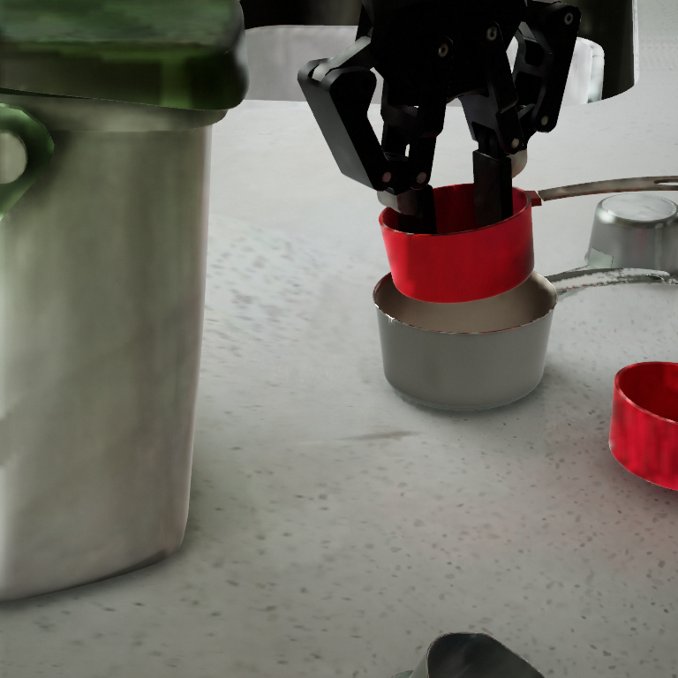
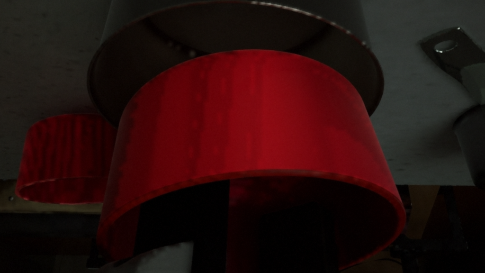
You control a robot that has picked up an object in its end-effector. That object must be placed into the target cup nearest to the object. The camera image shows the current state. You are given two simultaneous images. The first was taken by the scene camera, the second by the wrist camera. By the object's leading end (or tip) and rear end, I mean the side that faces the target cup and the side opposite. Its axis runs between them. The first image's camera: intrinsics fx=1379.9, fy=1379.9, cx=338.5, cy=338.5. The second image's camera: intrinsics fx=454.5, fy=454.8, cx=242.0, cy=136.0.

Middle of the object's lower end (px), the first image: (464, 278)
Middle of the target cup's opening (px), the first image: (464, 293)
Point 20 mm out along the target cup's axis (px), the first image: (465, 255)
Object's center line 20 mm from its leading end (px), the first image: (459, 239)
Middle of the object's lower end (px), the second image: (242, 126)
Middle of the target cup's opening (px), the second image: (238, 104)
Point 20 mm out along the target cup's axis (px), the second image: (238, 166)
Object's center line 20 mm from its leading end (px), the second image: (247, 188)
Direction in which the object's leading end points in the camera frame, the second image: [-0.07, -0.83, 0.56]
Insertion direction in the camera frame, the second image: [0.00, -0.90, 0.44]
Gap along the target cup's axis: 7.6 mm
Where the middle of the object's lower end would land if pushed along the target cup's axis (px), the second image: (242, 104)
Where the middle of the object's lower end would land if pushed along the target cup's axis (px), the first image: (464, 292)
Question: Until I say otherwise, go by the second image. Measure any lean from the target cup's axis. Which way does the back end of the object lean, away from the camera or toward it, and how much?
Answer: Toward the camera, 8 degrees.
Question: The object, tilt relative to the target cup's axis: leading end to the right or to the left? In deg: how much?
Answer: 4° left
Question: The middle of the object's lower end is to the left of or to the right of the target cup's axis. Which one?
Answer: Right
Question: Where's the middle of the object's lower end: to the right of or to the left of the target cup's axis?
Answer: Right
